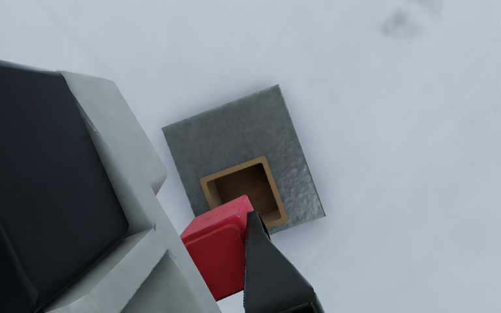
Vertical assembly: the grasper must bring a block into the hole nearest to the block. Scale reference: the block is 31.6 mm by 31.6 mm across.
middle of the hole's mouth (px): (243, 200)
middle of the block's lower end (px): (232, 233)
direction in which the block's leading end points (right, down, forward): [0.08, -0.11, 0.99]

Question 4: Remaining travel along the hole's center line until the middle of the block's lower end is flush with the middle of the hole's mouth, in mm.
Hard to tell from nearly end-on: probably 20 to 42 mm. A side view would settle it.
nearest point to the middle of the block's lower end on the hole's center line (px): (240, 208)
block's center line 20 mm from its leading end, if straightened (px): (228, 245)

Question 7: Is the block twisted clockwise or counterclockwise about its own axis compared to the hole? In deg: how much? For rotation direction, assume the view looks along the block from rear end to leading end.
counterclockwise, 6 deg

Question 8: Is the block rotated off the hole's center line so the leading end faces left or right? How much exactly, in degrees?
right, 1 deg

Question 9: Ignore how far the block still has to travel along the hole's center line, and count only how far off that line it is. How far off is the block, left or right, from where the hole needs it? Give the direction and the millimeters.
4 mm left

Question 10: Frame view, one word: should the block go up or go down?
up

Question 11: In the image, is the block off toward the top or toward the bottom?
Bottom

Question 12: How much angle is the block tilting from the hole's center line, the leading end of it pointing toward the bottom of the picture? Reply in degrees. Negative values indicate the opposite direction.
-2

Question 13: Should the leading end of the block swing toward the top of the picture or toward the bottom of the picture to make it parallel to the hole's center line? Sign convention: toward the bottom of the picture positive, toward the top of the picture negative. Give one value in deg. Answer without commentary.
2
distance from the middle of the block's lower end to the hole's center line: 14 mm
